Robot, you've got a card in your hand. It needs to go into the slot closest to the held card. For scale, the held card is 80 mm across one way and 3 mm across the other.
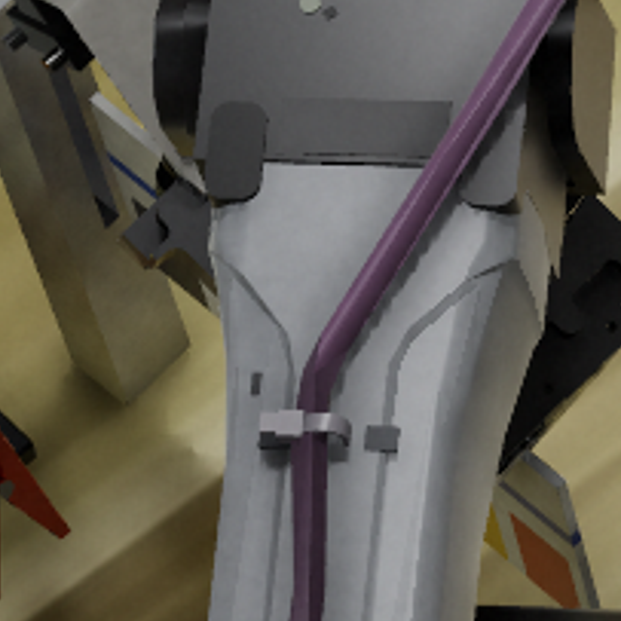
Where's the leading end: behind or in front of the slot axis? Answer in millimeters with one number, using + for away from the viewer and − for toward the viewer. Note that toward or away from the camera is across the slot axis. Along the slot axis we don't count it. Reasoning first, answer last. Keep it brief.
Leading end at (120, 175), slot at (83, 142)
Gap along the axis ≈ 6.1 mm
Pushed straight in, it lands at (102, 160)
Its miss has a component of 26.7 px away from the viewer
Scale that way ≈ 1.91 px/mm
Offset = 26.7 / 1.91 = 14.0 mm
So: 14.0
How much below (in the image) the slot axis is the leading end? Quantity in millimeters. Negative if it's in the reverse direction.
0.4
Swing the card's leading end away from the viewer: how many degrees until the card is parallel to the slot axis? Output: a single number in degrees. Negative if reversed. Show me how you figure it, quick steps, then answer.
Leading end at (120, 175)
50 mm back along its center line: (269, 299)
If it were straight, that would be at (269, 297)
The difference has a component of 1.2 px away from the viewer
At about 1.82 px/mm, that's 1.2 / 1.82 = 0.7 mm
Its rear end leans asin(0.7 / 50) = 1° that way, so its leading end points toward the viewer
So: 1
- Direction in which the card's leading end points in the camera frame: [-0.71, -0.58, 0.40]
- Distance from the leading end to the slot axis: 14.0 mm
